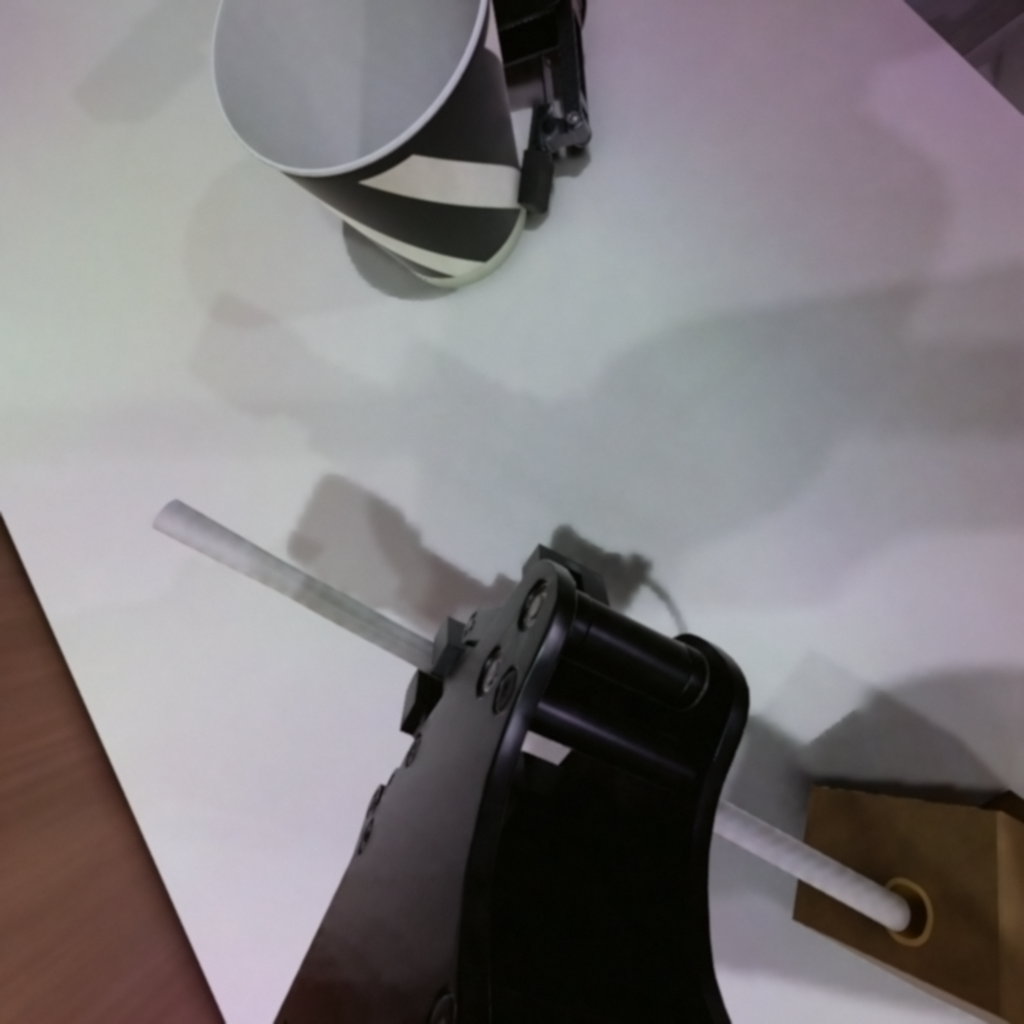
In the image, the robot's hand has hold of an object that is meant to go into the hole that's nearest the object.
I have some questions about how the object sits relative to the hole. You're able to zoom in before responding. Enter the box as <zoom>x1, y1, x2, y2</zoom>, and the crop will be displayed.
<zoom>810, 810, 970, 970</zoom>
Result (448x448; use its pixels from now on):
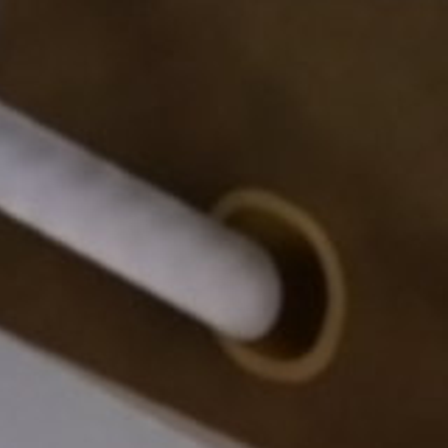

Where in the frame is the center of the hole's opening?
(266, 281)

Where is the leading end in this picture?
(241, 287)

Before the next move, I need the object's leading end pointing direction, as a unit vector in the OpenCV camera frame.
[0.88, 0.48, 0.01]

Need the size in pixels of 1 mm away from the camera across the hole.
11.8

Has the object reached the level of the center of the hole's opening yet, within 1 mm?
yes

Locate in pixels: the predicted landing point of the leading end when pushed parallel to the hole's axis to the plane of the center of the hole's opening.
(245, 290)

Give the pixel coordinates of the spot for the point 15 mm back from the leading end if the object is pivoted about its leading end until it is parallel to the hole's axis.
(96, 208)

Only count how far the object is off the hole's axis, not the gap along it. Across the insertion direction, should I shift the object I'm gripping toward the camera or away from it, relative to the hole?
I should shift it toward the camera.
